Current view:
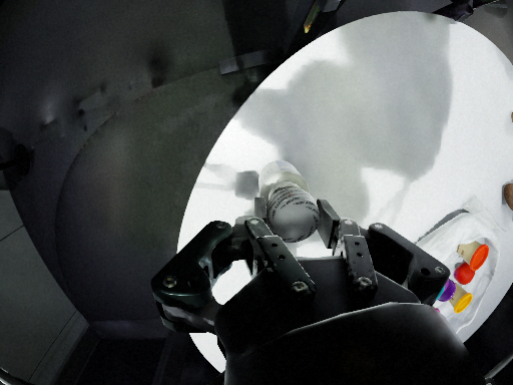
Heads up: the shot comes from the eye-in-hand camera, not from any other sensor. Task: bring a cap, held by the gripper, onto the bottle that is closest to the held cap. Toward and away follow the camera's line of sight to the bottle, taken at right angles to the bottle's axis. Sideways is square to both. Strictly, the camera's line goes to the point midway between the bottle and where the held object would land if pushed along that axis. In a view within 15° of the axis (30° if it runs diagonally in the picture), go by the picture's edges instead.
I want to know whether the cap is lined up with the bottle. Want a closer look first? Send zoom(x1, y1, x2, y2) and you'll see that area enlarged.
zoom(240, 140, 350, 250)
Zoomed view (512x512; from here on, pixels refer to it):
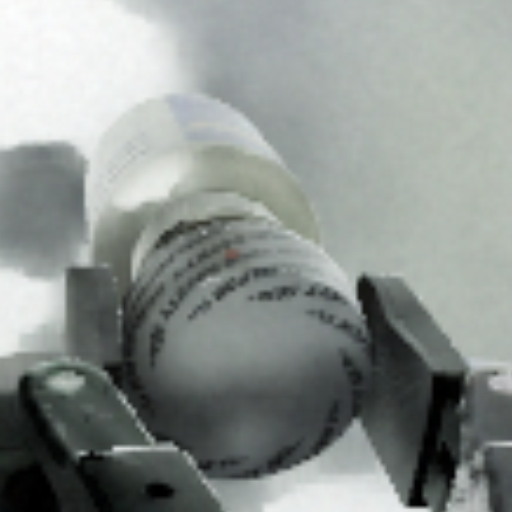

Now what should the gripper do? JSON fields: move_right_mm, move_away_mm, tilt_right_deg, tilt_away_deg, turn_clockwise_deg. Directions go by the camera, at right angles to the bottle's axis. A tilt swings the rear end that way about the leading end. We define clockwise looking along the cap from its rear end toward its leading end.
{"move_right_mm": -0.1, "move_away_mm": 2.1, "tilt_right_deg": 4, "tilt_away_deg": -11, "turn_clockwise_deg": 0}
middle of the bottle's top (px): (223,299)
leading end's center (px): (232,320)
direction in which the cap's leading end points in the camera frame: [-0.01, -0.49, 0.87]
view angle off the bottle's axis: 22.1 degrees
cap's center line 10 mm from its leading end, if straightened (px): (241,344)
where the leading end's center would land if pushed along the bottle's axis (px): (219,288)
